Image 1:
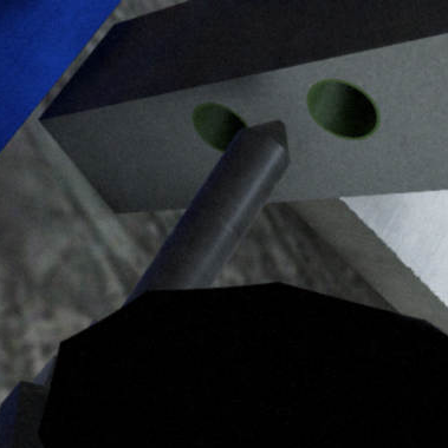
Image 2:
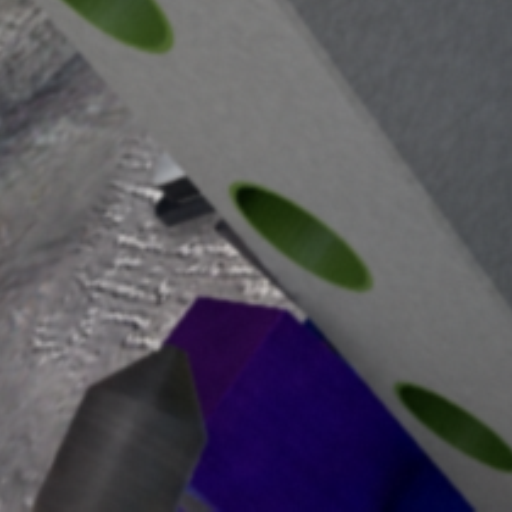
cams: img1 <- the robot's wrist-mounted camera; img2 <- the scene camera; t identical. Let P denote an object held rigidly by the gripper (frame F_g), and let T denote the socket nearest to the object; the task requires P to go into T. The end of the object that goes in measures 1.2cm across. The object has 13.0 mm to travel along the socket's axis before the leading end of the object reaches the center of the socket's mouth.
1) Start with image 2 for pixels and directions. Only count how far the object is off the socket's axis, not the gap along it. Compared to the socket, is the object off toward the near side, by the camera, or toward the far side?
Toward the far side, 9.1 mm.

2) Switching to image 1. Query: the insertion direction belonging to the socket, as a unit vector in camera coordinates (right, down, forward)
[0.49, -0.78, 0.39]

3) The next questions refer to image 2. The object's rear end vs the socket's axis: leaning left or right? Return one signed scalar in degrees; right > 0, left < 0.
+13

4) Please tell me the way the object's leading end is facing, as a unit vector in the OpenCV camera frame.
[0.36, -0.85, 0.39]

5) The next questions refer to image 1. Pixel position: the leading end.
(280, 123)

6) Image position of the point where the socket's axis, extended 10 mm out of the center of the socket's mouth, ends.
(322, 144)

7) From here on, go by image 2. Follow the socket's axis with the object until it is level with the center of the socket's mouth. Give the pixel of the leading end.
(257, 239)

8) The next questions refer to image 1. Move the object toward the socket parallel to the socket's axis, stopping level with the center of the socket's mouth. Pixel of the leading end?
(308, 78)

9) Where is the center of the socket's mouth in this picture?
(342, 110)

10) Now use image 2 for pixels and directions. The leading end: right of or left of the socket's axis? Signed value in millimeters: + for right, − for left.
-3.2

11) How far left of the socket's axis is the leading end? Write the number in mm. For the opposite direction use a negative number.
+3.2

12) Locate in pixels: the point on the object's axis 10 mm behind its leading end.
(130, 450)

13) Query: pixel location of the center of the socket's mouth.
(300, 237)

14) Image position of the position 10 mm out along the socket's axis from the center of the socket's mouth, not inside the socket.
(236, 326)

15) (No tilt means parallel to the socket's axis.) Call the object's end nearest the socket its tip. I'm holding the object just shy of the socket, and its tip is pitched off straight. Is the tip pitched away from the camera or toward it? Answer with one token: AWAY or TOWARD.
TOWARD

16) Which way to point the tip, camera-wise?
Away from the camera.

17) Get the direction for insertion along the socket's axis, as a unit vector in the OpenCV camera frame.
[0.54, -0.73, 0.42]

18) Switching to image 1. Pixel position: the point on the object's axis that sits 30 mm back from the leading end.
(199, 246)

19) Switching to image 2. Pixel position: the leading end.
(176, 348)

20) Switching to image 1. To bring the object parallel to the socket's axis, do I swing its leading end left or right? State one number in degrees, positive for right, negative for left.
-1

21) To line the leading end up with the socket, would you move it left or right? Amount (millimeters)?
Right, 9.2 mm

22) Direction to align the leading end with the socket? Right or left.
Right
